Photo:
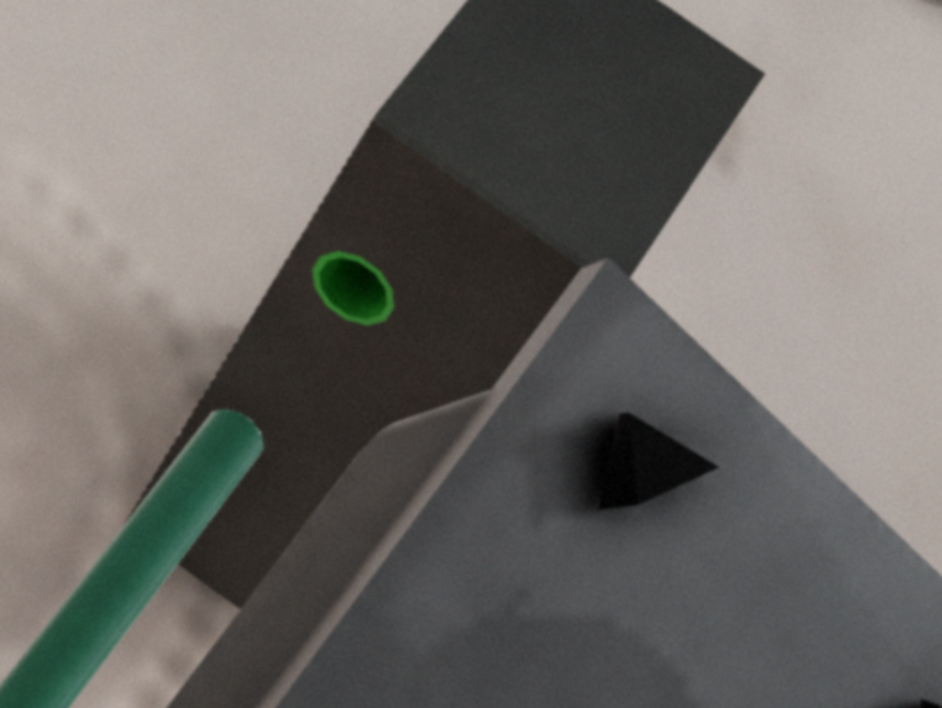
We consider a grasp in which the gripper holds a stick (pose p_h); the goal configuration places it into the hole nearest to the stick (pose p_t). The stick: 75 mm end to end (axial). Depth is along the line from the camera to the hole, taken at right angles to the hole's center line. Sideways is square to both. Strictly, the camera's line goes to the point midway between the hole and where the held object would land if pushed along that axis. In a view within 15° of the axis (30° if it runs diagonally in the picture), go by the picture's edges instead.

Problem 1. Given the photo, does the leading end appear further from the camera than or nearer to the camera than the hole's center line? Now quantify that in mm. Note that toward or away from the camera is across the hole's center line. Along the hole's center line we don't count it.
2 mm further

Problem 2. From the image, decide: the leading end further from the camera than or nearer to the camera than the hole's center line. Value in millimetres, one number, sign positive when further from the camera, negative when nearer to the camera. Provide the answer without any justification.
2
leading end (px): (237, 430)
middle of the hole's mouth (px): (353, 288)
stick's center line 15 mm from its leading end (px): (140, 558)
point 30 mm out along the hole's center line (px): (169, 529)
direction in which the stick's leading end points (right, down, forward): [0.52, -0.63, 0.58]
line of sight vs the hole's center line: 48 degrees
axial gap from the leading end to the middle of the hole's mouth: 17 mm
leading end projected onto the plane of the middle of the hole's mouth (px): (337, 301)
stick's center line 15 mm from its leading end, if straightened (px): (141, 557)
